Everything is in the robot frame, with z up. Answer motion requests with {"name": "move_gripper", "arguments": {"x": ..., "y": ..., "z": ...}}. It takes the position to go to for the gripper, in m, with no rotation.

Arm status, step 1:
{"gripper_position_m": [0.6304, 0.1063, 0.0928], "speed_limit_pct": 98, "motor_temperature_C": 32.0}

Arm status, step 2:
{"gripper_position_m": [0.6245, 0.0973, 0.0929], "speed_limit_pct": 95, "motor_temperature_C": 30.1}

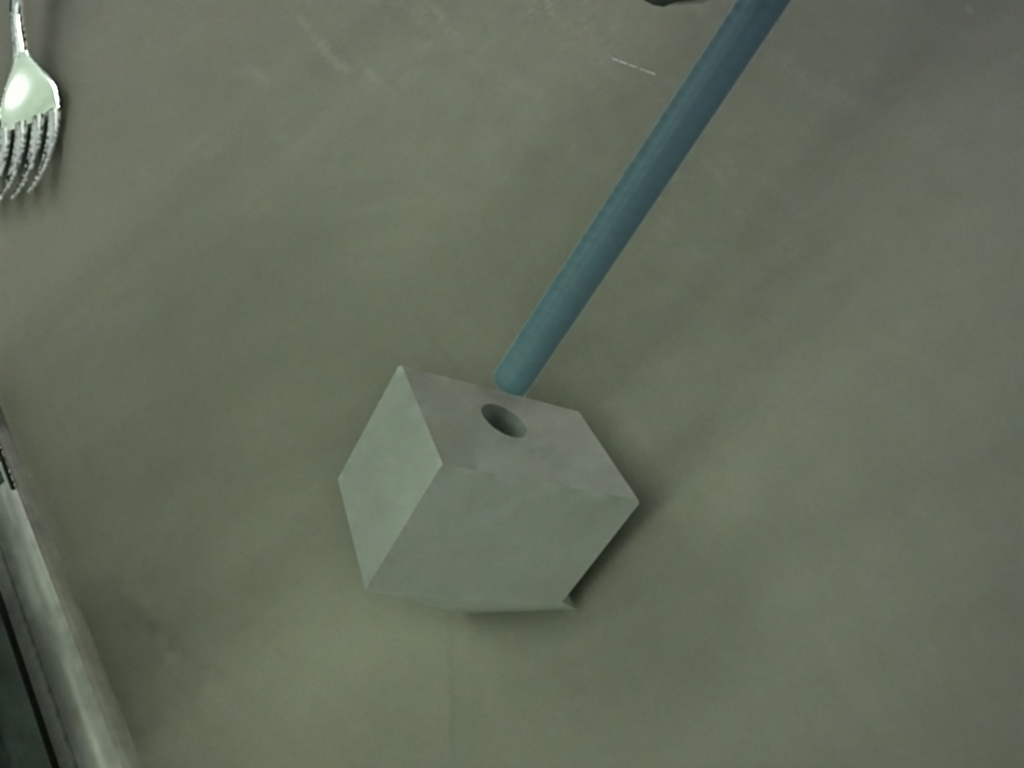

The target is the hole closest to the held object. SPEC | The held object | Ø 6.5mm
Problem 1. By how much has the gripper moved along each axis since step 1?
[-0.0059, -0.0090, 0.0001]
